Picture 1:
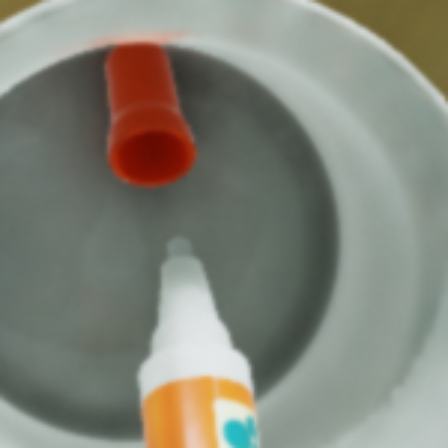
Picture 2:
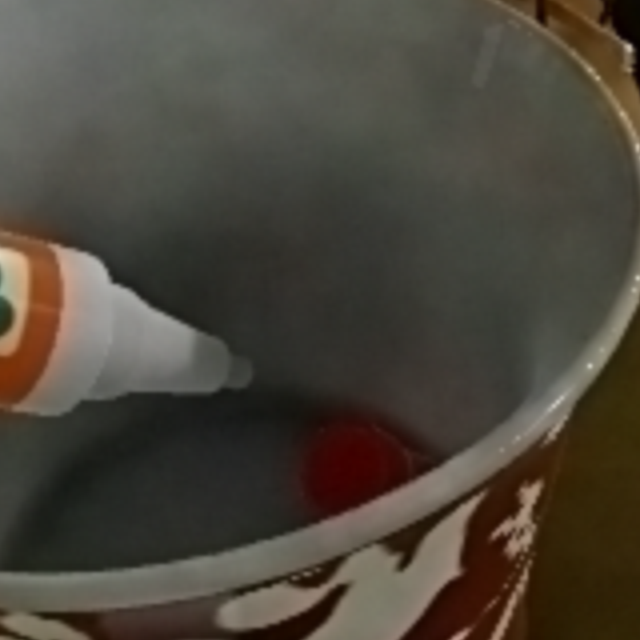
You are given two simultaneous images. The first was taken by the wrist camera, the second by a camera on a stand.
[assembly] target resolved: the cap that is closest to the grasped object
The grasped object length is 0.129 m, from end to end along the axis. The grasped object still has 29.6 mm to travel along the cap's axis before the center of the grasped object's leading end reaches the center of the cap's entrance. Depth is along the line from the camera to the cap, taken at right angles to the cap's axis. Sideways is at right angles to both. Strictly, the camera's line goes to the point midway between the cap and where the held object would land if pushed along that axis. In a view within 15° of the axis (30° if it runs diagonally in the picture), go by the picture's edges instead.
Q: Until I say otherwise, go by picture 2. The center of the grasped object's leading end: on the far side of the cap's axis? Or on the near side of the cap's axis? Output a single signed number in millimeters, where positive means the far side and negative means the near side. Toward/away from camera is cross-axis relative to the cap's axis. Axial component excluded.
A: -4.9

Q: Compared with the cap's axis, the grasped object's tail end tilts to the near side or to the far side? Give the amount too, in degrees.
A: far side, 4°

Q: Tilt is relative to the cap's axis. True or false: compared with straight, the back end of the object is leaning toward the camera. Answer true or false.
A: false

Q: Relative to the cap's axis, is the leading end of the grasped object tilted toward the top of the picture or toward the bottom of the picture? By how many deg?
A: up, 5°

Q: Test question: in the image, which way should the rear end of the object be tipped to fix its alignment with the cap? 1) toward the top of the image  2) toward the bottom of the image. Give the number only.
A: 1

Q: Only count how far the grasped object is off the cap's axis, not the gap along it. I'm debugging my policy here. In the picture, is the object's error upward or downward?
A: Upward

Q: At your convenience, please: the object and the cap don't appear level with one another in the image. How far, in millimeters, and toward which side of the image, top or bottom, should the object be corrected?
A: Toward the bottom, 7.5 mm
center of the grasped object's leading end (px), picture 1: x=178, y=241
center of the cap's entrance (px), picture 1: x=152, y=156
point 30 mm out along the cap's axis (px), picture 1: x=171, y=279
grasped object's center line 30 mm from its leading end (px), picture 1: x=197, y=401
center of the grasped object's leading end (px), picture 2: x=245, y=374
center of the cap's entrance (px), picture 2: x=344, y=471
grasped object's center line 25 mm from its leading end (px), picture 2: x=63, y=333
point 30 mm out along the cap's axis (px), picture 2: x=194, y=424
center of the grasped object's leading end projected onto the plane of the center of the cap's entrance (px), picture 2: x=388, y=430
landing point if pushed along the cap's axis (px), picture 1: x=158, y=120
